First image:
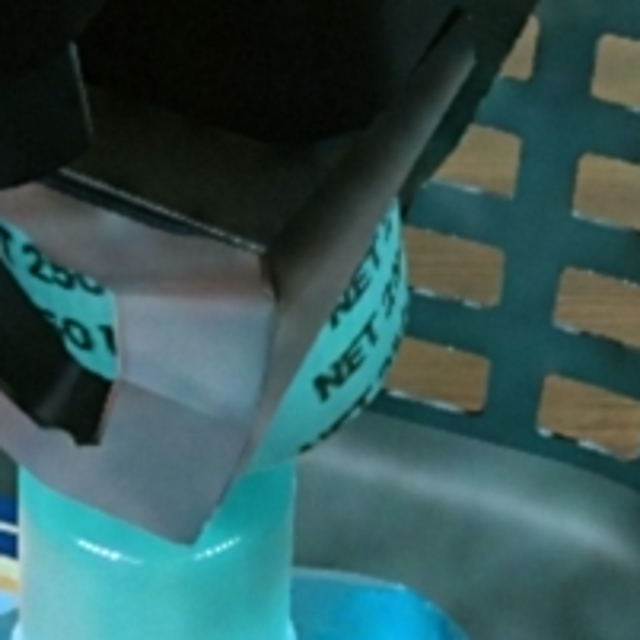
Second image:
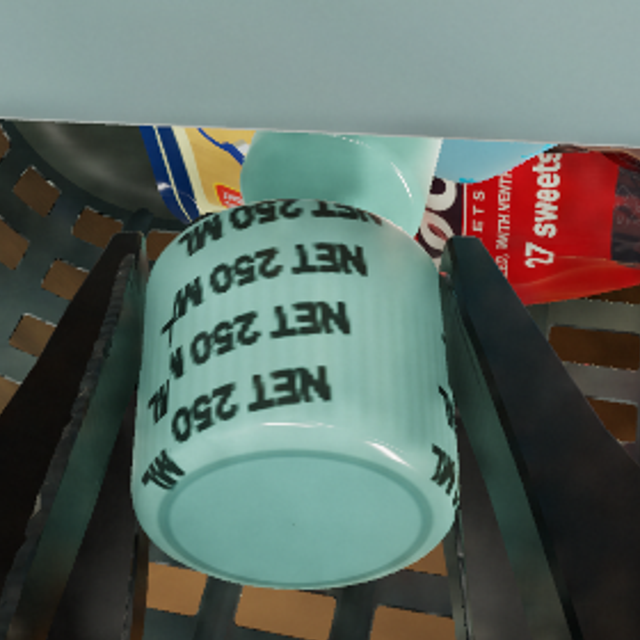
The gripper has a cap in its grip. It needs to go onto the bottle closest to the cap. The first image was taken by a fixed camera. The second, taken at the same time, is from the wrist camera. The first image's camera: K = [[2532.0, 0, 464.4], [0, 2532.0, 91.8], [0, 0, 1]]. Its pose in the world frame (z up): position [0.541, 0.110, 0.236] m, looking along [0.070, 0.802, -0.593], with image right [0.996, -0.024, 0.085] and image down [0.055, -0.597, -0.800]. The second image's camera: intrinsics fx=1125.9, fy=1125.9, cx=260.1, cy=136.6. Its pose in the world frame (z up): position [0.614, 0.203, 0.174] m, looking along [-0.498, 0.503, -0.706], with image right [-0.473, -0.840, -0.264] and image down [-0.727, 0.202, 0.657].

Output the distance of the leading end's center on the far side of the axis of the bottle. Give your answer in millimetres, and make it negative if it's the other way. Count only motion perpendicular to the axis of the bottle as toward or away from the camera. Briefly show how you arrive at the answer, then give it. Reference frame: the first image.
The first image: leading end at [208, 320], bottle at [158, 458]
The second image: leading end at [294, 292], bottle at [327, 205]
Let g be the gap along the axis, d the offset away from the first image's camera, and s the offset to the right in the first image
s ≈ 4.0 mm
In the first image it looks 11.3 mm out along the axis: 0.71 g + 0.71 d - 0.01 s = 11.3
In the second image it looks -0.6 mm across the axis (right is positive): -0.74 d - 0.67 s = -0.6
Solving: g = 18.8 mm, d = -2.8 mm
=> -2.8
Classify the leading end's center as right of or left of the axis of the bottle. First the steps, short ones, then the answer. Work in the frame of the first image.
Leading end at [208, 320], bottle at [158, 458]
Gap along the axis ≈ 18.9 mm
Pushed straight on, it lands at [203, 481]
Its miss has a component of 45.7 px right
Scale that way ≈ 11.46 px/mm
Offset = 45.7 / 11.46 = 4.0 mm
=> Right
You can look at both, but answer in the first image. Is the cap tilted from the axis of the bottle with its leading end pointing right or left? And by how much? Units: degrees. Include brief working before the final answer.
Leading end at [208, 320]
10 mm back along its center line: [195, 246]
If it were straight, that would be at [211, 227]
The difference has a component of 16.3 px left
At about 12.51 px/mm, that's 16.3 / 12.51 = 1.3 mm
Its rear end leans asin(1.3 / 10) = 7° that way, so its leading end points right
=> Right, 7°
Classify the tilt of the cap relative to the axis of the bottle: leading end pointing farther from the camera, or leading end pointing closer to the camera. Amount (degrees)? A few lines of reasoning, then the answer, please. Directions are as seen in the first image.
If it were straight, the cap would be seen about 48° from end-on
It's seen about 37° from end-on
Its rear end leans 48 - 37 = 11° closer to the camera, so its leading end points farther from the camera
=> Farther, 11°
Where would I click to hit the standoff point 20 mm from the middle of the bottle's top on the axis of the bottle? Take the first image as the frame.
[161, 287]
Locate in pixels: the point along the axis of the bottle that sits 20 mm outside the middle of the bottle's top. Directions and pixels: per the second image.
[289, 325]
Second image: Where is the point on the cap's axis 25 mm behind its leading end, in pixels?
[294, 492]
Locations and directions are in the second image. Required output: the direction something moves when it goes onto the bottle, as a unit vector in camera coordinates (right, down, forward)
[0.26, -0.66, 0.71]
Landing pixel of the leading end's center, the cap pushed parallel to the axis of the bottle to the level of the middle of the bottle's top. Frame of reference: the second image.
[330, 178]
